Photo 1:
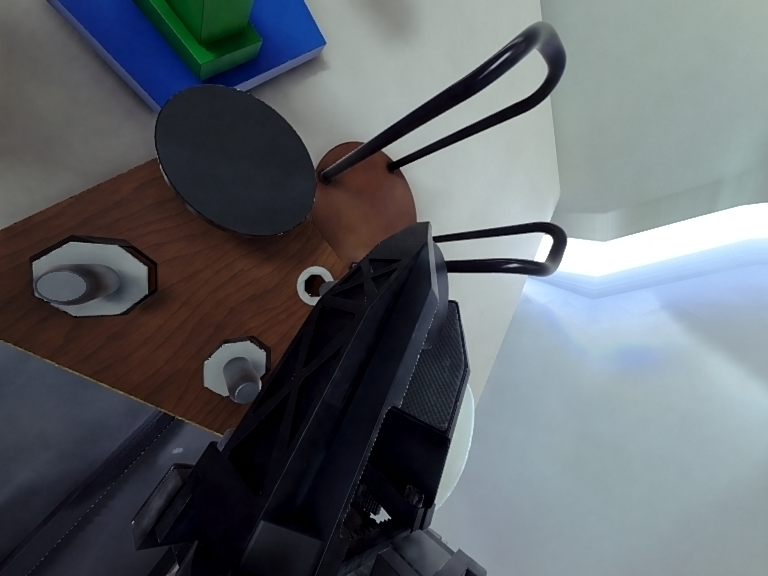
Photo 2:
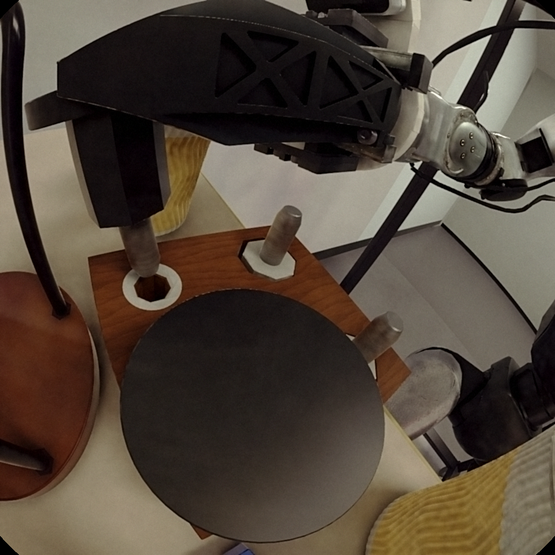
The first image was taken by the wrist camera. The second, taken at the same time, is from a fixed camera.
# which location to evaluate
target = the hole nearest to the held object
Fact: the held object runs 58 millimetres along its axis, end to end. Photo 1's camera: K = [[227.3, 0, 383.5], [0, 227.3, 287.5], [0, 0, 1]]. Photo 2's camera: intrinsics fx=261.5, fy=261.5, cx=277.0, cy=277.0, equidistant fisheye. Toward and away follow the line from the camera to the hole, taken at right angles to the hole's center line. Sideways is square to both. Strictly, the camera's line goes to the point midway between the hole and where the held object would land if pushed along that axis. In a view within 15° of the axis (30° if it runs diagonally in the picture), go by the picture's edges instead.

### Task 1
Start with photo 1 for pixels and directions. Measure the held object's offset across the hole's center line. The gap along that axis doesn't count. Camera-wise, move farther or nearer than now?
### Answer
Nearer
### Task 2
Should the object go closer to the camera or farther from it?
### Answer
Closer
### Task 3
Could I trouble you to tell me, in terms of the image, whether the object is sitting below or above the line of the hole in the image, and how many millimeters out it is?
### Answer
Below, 1.7 mm
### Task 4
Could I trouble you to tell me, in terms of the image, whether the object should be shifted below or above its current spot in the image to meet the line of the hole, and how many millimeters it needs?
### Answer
Above, 1.7 mm
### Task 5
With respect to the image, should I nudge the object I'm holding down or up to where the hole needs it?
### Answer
up
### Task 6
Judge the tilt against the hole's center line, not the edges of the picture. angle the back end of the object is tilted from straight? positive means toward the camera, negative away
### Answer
-14°
